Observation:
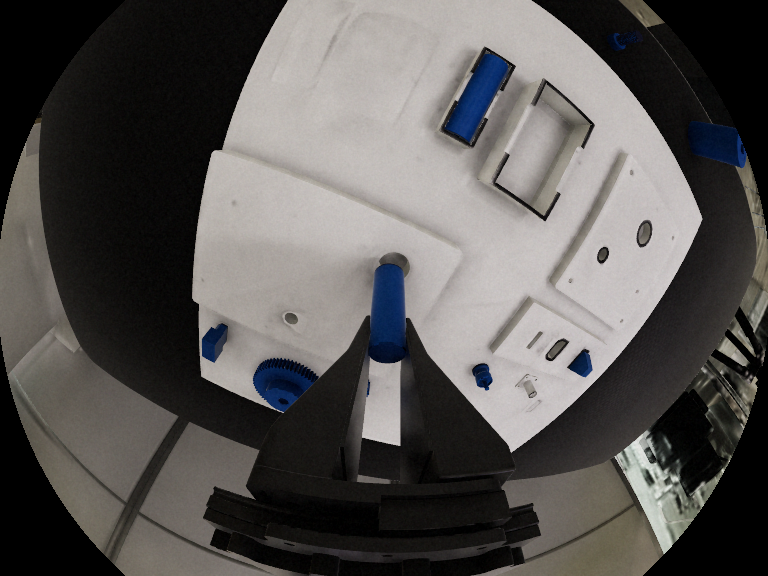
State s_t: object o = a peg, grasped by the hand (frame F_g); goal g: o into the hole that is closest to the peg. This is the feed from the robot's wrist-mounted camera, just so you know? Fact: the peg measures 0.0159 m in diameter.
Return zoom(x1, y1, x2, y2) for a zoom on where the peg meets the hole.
zoom(340, 230, 480, 370)
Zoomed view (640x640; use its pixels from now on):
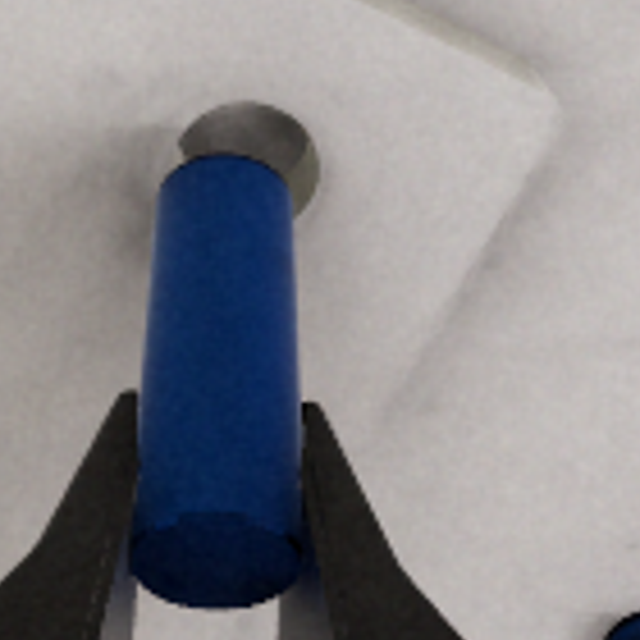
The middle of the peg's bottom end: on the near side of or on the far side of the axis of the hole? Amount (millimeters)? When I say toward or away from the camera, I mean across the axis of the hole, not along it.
far side, 2.3 mm
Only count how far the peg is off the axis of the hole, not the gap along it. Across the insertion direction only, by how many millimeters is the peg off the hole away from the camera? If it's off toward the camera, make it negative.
+2.3 mm
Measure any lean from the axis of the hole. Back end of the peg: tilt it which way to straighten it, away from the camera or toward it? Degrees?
Toward the camera, 14.4°
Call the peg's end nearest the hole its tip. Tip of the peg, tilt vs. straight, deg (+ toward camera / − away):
14.4°
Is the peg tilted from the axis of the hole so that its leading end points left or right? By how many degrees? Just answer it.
right, 1.3°
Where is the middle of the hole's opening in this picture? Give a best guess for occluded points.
[245, 171]
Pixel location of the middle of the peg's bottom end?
[224, 204]
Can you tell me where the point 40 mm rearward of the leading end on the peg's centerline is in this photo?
[217, 485]
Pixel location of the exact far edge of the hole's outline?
[246, 236]
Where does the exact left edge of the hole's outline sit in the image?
[171, 173]
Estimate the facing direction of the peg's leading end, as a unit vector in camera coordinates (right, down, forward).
[0.03, -0.68, 0.73]
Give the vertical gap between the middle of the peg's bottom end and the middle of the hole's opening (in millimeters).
4.2 mm
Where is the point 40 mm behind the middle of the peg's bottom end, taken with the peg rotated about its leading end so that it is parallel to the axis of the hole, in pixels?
[225, 404]
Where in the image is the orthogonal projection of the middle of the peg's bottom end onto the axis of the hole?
[246, 186]
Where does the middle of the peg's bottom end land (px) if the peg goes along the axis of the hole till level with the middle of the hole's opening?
[224, 189]
